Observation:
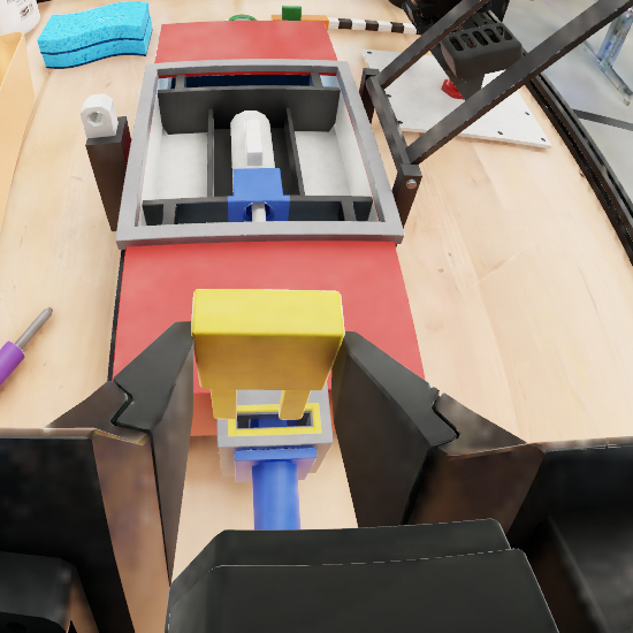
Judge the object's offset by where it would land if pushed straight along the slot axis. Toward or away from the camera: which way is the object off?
Toward the camera

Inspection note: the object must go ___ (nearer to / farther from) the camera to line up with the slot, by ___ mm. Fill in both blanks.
Farther from, 11.1 mm

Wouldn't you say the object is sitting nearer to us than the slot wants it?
Yes

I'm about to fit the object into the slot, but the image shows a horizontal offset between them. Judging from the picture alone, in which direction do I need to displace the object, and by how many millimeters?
Right, 5.7 mm.

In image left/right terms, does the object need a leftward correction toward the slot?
No

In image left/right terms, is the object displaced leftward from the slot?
Yes

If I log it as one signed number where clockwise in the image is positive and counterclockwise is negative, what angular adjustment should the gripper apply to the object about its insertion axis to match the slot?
-2°

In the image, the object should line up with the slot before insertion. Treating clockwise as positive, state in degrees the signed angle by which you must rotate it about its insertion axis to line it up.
-2°

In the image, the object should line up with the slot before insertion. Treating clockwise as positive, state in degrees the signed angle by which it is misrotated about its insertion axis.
+2°
